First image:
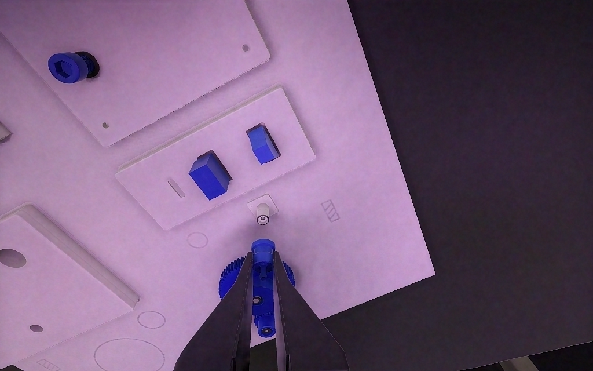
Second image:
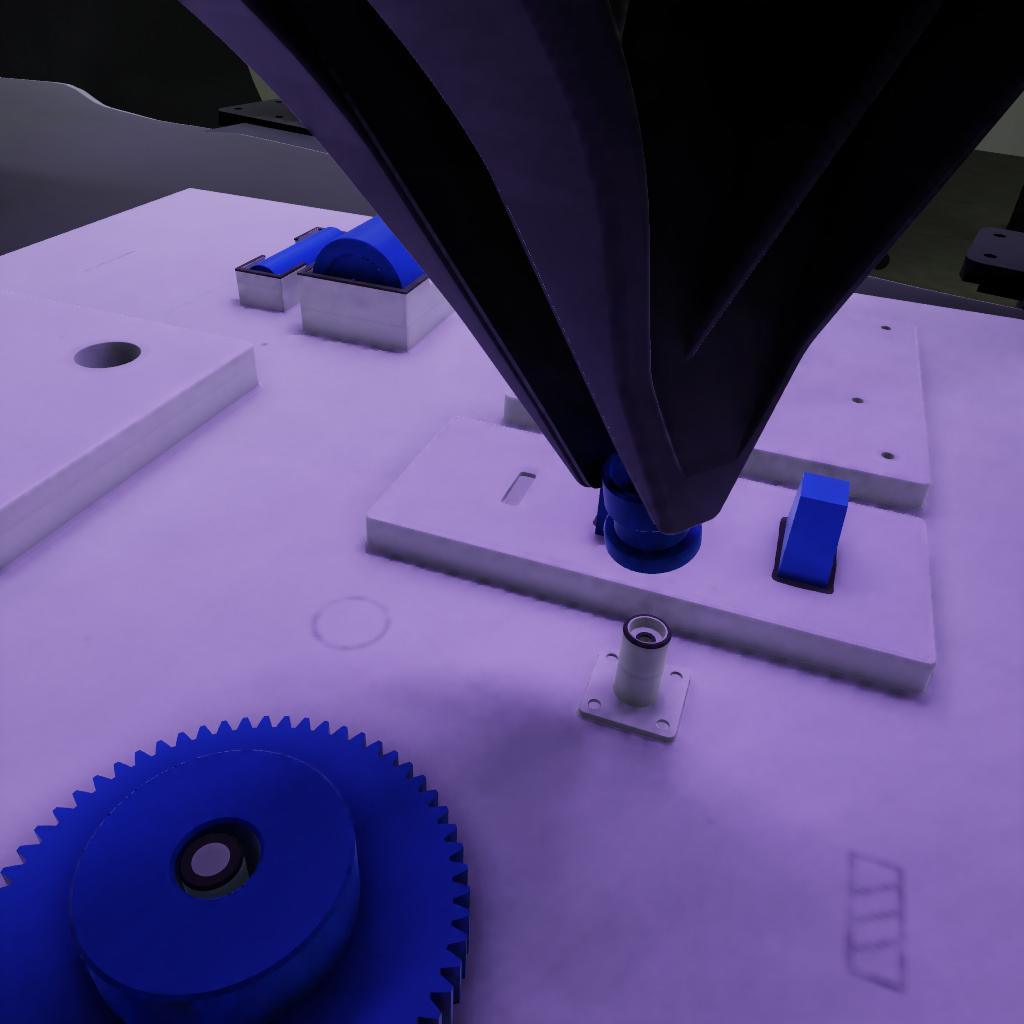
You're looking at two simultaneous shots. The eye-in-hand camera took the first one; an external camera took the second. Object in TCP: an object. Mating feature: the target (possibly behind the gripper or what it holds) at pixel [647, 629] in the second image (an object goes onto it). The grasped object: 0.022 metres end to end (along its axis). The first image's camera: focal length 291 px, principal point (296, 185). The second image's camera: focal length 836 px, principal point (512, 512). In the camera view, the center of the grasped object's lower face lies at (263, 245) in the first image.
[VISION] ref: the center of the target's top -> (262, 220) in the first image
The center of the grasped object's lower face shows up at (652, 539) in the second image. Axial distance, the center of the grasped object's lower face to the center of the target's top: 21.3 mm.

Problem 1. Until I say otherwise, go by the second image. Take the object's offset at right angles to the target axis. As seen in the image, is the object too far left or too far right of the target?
Too far left

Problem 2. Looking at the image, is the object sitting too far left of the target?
Yes

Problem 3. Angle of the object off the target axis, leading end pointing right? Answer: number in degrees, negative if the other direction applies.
9

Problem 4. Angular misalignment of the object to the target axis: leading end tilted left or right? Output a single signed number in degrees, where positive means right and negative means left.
9

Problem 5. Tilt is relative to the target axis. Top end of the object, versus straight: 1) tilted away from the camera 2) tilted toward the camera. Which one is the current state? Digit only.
2

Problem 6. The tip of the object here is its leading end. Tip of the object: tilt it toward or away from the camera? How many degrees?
Toward, 13°

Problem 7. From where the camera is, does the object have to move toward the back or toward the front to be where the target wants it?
back

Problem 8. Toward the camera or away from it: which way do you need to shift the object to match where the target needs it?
Away
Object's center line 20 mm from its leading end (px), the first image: (263, 275)
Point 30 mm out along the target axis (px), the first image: (262, 250)
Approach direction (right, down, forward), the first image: [-0.10, -0.48, 0.87]
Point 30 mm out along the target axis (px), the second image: (675, 484)
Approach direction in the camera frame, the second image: [-0.04, 0.82, 0.58]
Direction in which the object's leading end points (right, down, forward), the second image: [0.15, 0.69, 0.70]
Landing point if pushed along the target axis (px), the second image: (635, 639)
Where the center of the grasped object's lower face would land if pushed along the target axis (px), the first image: (263, 224)
